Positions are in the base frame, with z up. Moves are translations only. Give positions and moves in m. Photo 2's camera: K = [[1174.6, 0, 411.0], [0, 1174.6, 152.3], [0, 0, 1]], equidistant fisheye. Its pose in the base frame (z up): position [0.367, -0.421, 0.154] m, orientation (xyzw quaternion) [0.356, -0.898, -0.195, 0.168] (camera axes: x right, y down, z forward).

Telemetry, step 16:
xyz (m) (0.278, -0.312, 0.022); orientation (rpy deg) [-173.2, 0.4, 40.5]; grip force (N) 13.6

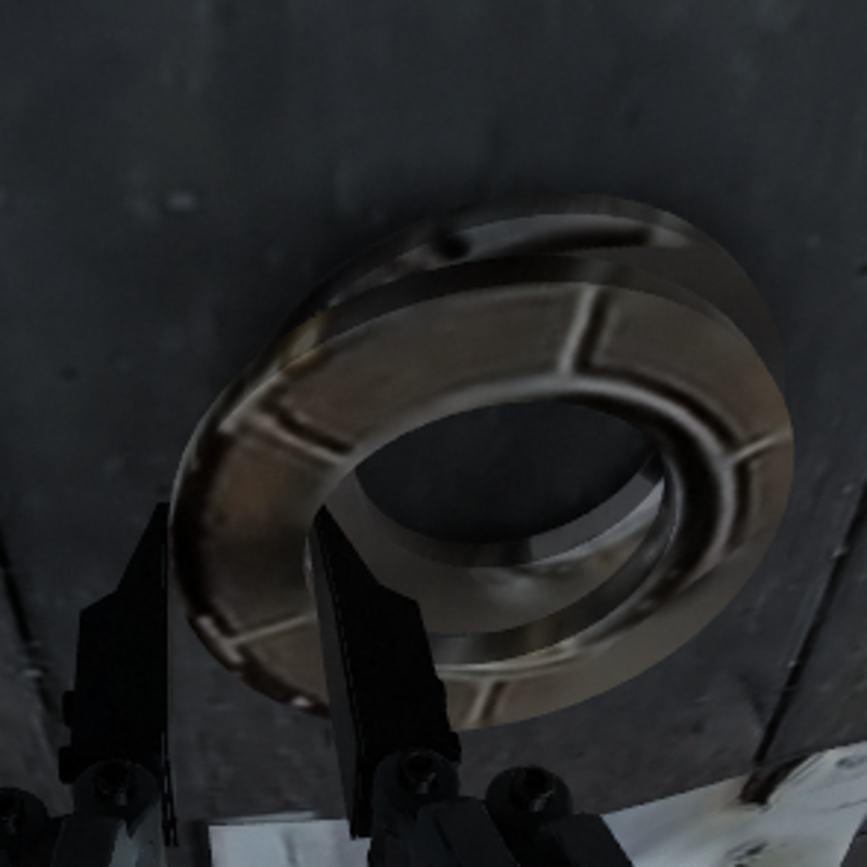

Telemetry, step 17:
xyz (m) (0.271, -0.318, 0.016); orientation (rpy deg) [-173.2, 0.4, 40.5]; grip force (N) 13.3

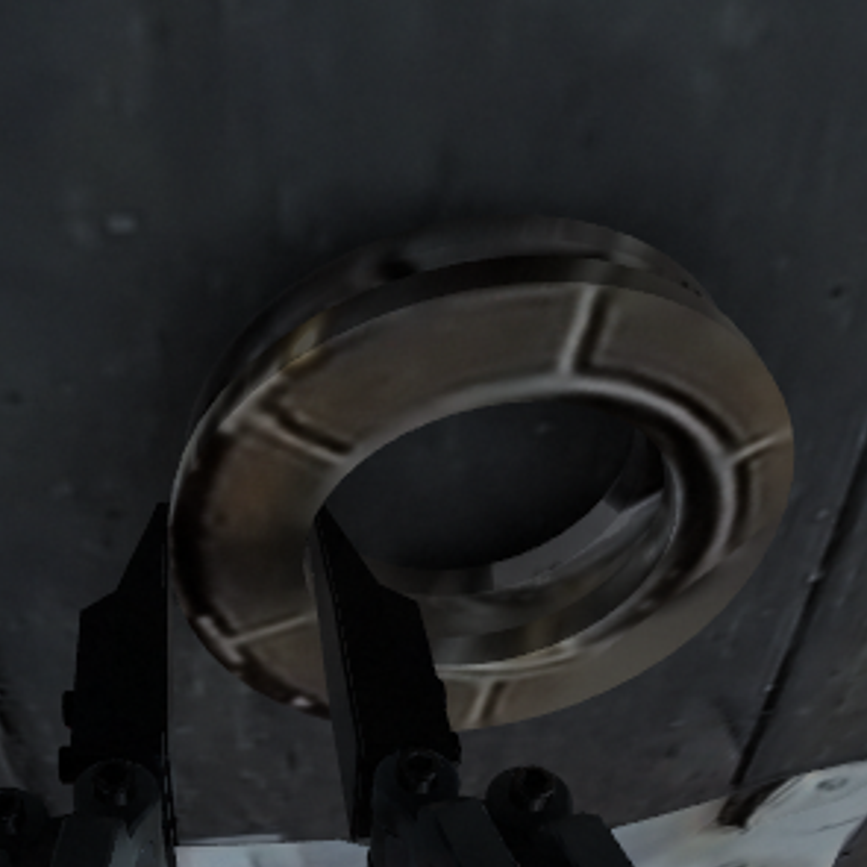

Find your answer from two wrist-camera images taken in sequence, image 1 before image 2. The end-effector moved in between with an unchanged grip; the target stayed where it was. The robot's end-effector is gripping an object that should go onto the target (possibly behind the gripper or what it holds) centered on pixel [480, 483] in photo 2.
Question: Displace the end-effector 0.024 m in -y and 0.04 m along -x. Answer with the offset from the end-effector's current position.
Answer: (-0.040, -0.024, 0.000)

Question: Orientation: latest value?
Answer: [-173.2, 0.4, 40.5]

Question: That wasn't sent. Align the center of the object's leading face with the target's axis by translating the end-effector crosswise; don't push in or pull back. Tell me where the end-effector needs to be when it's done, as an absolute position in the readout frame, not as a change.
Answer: (0.266, -0.316, 0.016)
